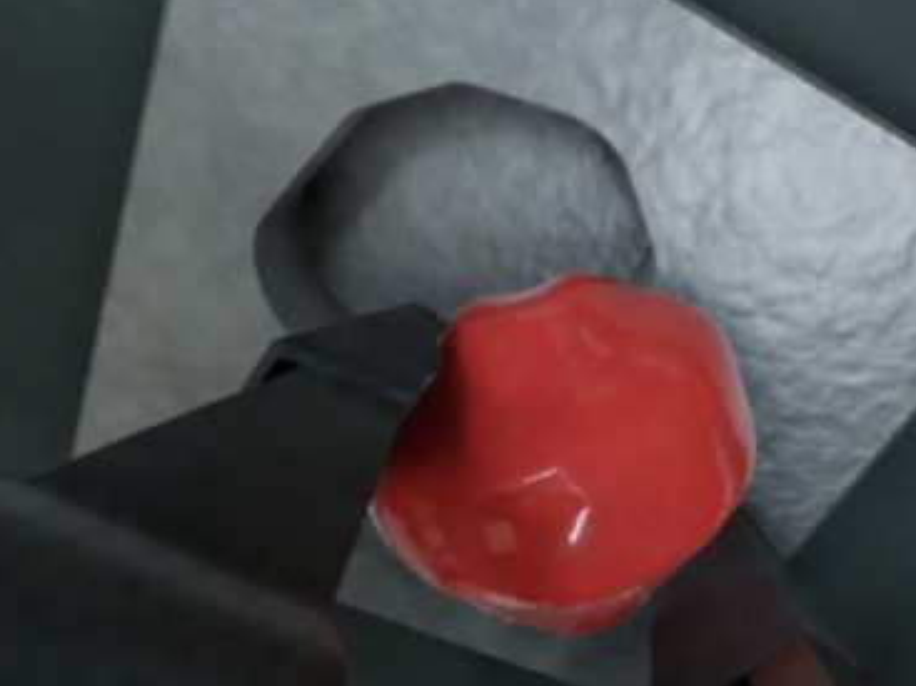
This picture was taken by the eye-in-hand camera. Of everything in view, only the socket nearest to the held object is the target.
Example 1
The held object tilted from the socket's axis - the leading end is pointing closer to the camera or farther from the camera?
farther

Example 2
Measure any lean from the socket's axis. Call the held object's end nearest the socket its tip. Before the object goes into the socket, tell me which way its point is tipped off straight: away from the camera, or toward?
Away

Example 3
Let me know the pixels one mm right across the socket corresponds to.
7.3

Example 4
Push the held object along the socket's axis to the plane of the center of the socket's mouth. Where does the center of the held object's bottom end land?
[570, 417]

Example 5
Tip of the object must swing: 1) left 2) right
2

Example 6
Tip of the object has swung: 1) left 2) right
1

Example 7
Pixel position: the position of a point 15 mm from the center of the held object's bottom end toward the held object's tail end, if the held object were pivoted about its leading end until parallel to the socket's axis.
[559, 517]

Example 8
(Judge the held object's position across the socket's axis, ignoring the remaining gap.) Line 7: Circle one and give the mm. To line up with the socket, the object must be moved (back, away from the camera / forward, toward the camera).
Forward, toward the camera, 16.2 mm

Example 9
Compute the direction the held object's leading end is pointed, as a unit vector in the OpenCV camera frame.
[-0.10, -0.49, 0.87]

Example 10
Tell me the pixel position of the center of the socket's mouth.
[465, 292]

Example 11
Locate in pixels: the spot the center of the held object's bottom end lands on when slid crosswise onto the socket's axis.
[454, 318]

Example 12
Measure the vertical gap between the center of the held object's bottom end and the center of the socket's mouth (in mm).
8.5

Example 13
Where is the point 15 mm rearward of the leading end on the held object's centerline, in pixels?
[572, 515]
